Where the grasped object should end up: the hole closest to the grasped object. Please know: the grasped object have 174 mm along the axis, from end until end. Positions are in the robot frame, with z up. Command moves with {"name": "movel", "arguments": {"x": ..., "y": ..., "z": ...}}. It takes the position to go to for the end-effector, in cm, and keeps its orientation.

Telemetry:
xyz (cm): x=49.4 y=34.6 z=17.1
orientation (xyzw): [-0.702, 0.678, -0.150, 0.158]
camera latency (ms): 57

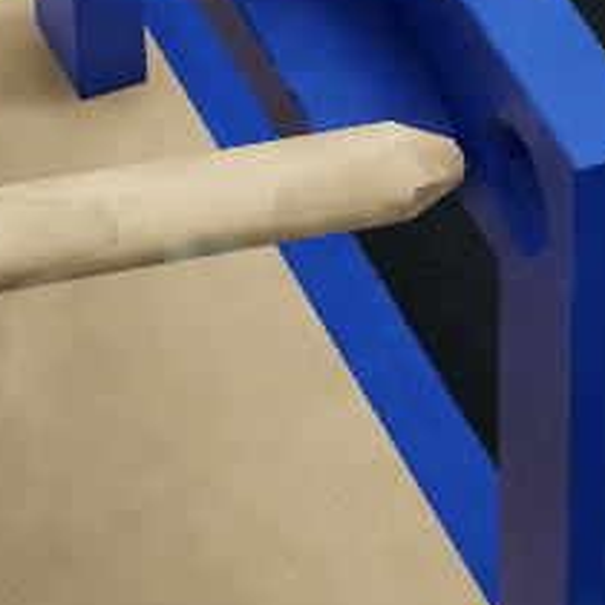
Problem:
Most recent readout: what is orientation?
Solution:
[-0.702, 0.678, -0.150, 0.158]
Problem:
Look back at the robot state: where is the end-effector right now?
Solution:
x=49.4 y=34.6 z=17.1
